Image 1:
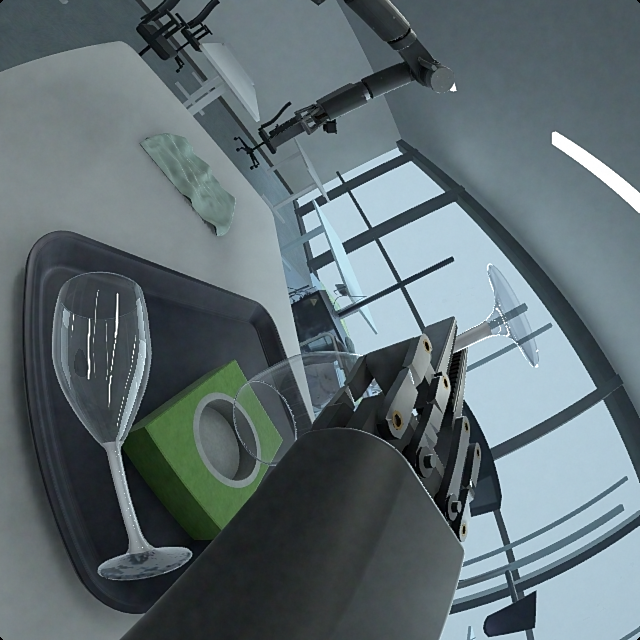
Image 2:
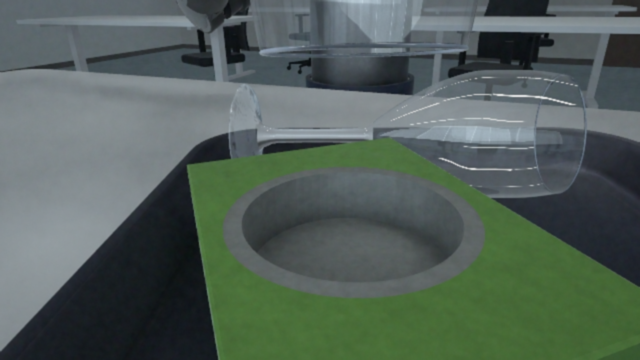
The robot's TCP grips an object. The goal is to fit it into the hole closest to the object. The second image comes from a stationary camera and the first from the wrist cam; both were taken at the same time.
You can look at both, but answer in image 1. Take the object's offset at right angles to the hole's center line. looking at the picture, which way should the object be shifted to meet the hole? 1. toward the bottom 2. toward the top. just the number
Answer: 1
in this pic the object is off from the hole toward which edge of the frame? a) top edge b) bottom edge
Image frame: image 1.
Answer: a
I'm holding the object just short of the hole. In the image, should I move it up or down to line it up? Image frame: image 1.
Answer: down
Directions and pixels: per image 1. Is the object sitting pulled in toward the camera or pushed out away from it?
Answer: Pulled in toward the camera, 17.3 mm.
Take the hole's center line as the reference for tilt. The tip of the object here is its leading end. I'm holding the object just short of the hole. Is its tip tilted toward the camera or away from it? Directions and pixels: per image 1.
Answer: Away from the camera.
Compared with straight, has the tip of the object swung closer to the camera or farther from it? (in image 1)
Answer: farther
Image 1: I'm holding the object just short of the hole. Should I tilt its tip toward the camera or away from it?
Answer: Toward the camera.
